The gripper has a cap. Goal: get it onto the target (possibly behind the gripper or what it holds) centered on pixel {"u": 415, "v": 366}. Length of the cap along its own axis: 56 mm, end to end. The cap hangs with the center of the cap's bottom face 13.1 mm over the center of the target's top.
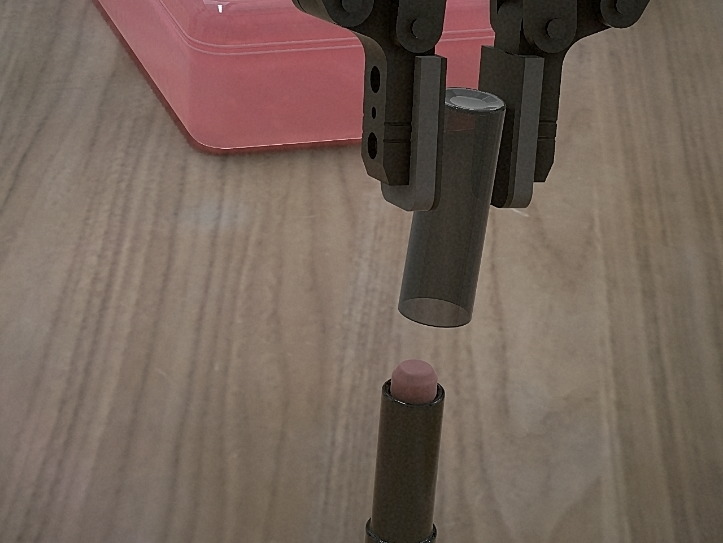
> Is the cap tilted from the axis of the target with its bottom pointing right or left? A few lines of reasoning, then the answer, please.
Bottom at (434, 312)
50 mm back along its center line: (465, 123)
If it were straight, that would be at (451, 128)
The difference has a component of 13.4 px right
At about 4.15 px/mm, that's 13.4 / 4.15 = 3.2 mm
Its top leans asin(3.2 / 50) = 4° that way, so its bottom points left
Answer: left
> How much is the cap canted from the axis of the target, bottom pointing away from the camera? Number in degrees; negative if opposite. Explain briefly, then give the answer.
If it were straight, the cap would be seen about 63° from end-on
It's seen about 68° from end-on
Its top leans 68 - 63 = 5° away from the camera, so its bottom points toward the camera
Answer: -5
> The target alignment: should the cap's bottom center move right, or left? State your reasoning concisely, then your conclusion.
Bottom at (434, 312), target at (415, 366)
Gap along the axis ≈ 13.1 mm
Pushed straight on, it lands at (430, 358)
Its miss has a component of 14.1 px right
Scale that way ≈ 3.99 px/mm
Offset = 14.1 / 3.99 = 3.5 mm
Answer: left
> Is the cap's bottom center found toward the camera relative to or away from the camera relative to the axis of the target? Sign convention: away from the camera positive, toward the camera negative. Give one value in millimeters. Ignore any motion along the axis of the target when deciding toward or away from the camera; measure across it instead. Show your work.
Bottom at (434, 312), target at (415, 366)
Gap along the axis ≈ 13.1 mm
Pushed straight on, it lands at (430, 358)
Its miss has a component of 8.5 px away from the camera
Scale that way ≈ 1.91 px/mm
Offset = 8.5 / 1.91 = 4.5 mm
Answer: 4.5
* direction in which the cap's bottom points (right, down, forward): [-0.14, 0.92, 0.37]
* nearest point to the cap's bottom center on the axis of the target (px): (419, 319)
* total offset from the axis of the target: 5.7 mm
